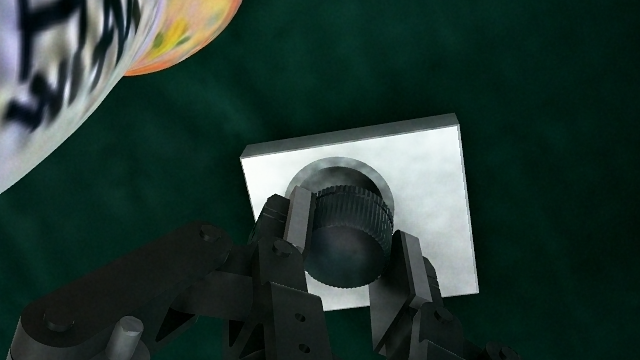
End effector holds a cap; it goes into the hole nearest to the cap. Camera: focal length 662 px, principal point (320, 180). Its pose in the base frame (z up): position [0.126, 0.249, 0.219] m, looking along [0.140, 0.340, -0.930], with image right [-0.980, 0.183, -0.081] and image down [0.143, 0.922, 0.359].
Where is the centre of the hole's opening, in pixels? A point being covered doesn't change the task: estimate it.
(338, 209)
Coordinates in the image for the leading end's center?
(347, 221)
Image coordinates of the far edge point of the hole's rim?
(333, 249)
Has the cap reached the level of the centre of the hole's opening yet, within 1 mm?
no
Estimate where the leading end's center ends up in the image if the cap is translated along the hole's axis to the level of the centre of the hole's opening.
(348, 209)
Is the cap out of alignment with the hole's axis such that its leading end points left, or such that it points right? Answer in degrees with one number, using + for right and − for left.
2
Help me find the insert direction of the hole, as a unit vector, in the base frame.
[0.00, 0.00, -1.00]
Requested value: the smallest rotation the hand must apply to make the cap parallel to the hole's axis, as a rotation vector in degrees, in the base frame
[15, -6, 0]
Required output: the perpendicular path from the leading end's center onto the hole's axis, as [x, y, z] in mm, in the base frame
[3.3, -0.6, 0.0]
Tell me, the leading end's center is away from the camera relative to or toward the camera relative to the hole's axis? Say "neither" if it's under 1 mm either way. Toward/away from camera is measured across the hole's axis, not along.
neither
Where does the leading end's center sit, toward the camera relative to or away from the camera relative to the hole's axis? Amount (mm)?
0 mm
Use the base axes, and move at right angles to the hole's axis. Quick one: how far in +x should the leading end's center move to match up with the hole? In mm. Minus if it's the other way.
3
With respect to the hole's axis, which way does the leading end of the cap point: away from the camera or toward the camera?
toward
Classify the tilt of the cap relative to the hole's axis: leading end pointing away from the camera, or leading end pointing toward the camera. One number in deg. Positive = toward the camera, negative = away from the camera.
16
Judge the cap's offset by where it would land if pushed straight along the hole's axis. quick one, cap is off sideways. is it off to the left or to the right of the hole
to the right
